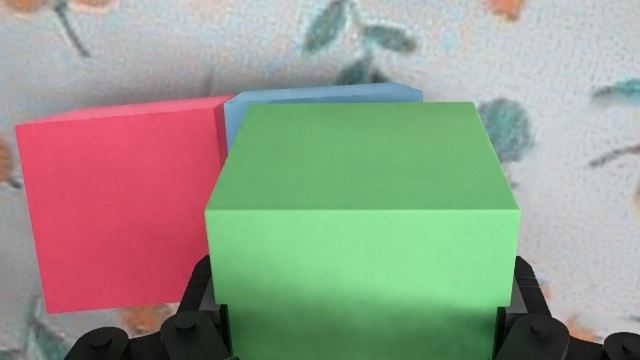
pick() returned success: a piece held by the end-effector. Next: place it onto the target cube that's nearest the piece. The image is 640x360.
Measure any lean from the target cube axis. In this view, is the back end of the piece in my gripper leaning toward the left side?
Yes
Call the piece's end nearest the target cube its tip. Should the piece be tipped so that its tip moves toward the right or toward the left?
Its tip should move toward the left.
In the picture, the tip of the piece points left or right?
right
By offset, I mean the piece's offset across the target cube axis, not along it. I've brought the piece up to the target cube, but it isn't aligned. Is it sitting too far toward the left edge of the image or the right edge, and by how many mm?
The right edge, 10.5 mm
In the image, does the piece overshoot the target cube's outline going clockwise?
Yes.
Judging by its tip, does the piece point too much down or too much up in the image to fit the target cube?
up
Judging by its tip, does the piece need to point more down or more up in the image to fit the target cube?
down
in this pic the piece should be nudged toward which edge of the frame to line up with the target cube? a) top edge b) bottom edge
b
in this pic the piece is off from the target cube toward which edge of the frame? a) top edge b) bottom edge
a
